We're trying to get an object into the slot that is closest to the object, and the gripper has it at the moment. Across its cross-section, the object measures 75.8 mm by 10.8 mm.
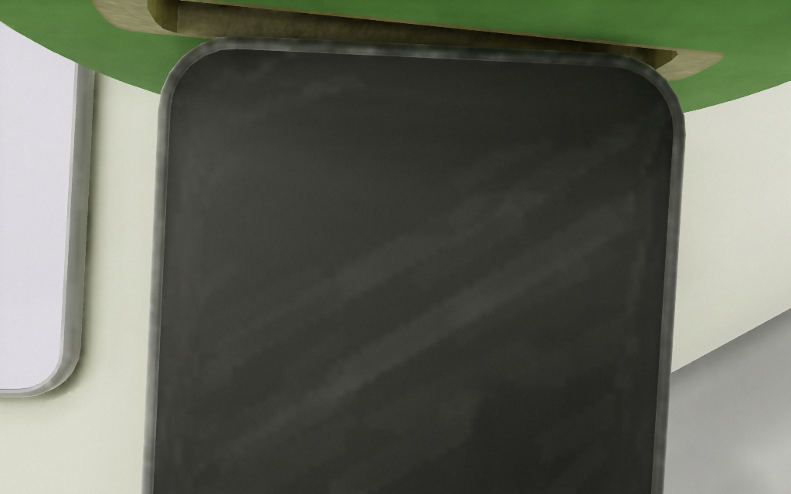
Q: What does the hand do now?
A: Tilt the object's rear end 4° nearer to the camera, pivoting on its leading end. Twist it 9° clockwise, as seen from its rear end. Then guide it straight in.

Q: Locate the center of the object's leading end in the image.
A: (423, 49)

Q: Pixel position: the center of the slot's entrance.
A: (422, 41)

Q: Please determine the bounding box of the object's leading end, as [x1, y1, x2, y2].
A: [198, 28, 653, 69]

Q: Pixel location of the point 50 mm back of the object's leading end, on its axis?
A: (405, 385)

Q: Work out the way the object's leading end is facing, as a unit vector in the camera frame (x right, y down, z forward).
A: [0.05, -1.00, -0.02]

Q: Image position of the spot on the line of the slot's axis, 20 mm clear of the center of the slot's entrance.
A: (417, 175)

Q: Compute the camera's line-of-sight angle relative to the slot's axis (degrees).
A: 69°

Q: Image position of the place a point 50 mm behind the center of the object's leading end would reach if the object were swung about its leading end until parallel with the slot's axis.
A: (409, 390)

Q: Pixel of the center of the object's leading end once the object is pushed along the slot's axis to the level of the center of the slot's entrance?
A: (423, 41)
